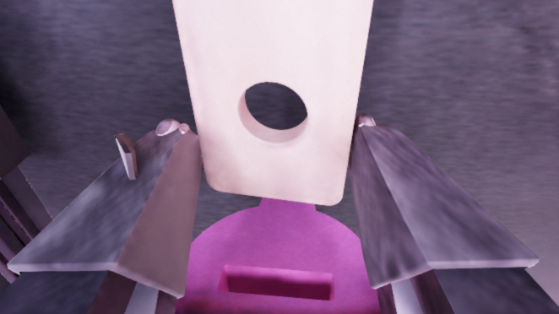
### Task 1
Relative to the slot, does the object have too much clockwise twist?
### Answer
Yes.
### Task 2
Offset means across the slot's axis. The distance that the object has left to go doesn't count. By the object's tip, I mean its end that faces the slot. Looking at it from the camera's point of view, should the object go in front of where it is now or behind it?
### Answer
front
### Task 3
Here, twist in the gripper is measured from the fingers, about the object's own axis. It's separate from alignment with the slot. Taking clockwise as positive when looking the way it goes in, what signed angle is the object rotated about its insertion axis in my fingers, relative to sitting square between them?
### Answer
11°
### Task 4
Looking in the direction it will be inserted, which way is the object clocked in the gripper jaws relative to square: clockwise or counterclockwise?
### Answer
Clockwise
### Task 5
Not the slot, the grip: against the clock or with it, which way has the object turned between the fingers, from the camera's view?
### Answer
with
